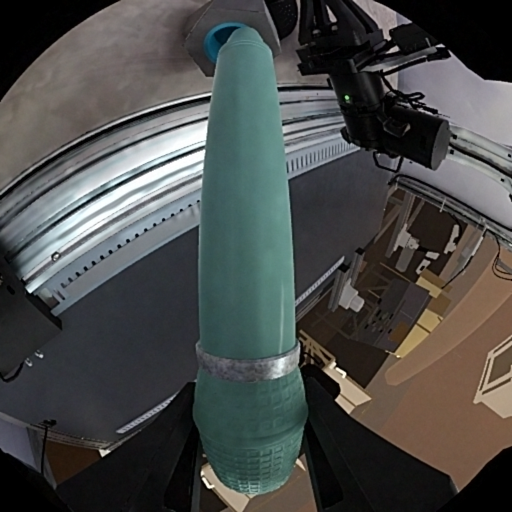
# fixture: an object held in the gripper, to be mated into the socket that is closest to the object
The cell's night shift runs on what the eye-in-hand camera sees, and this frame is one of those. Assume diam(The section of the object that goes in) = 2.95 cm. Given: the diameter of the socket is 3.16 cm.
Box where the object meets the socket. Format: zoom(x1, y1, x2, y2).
zoom(160, 0, 410, 250)
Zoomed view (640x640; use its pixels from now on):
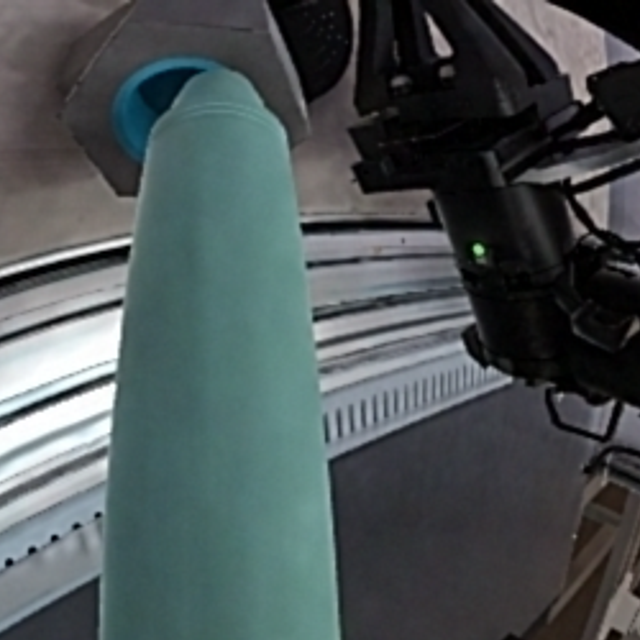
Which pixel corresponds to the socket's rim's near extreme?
[190, 67]
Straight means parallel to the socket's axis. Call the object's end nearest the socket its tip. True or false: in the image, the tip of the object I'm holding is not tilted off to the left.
False
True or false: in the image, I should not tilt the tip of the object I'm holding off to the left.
True
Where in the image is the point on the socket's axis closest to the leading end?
[183, 122]
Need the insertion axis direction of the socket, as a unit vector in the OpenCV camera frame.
[-0.01, -0.98, 0.21]
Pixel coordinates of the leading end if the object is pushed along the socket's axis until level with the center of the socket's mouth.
[218, 90]
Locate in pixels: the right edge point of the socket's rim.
[246, 124]
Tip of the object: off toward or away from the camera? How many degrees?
Toward, 7°
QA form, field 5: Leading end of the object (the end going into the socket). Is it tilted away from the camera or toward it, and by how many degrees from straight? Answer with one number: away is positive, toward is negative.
-7°
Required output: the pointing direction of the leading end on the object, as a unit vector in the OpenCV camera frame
[-0.02, -1.00, 0.08]
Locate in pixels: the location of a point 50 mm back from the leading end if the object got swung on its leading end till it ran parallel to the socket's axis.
[211, 184]
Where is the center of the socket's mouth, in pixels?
[184, 118]
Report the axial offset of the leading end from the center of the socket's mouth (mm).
3.0 mm
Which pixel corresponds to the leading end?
[218, 94]
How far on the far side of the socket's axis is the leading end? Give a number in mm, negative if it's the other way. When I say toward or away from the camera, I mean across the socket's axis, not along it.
-9.4
